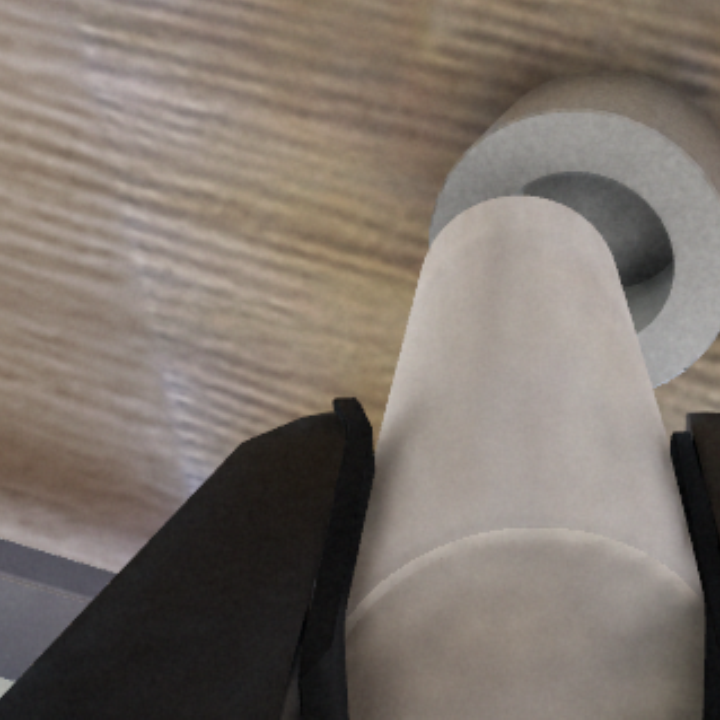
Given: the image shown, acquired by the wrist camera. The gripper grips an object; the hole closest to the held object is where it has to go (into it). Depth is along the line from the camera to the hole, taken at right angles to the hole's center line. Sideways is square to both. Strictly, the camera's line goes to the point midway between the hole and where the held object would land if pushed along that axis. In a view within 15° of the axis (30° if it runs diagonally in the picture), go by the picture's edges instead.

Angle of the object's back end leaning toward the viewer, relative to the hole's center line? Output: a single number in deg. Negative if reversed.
+11

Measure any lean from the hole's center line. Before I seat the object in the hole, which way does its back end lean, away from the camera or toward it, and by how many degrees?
Toward the camera, by 11 degrees.

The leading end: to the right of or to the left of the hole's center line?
left

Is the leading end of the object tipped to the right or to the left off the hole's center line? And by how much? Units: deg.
left, 10°
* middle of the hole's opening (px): (579, 262)
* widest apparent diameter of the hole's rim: 191 px
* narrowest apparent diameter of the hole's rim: 172 px
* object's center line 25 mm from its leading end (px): (520, 355)
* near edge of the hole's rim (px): (623, 184)
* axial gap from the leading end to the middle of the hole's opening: 18.8 mm
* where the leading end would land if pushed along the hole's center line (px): (547, 246)
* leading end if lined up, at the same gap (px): (555, 309)
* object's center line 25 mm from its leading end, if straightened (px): (473, 368)
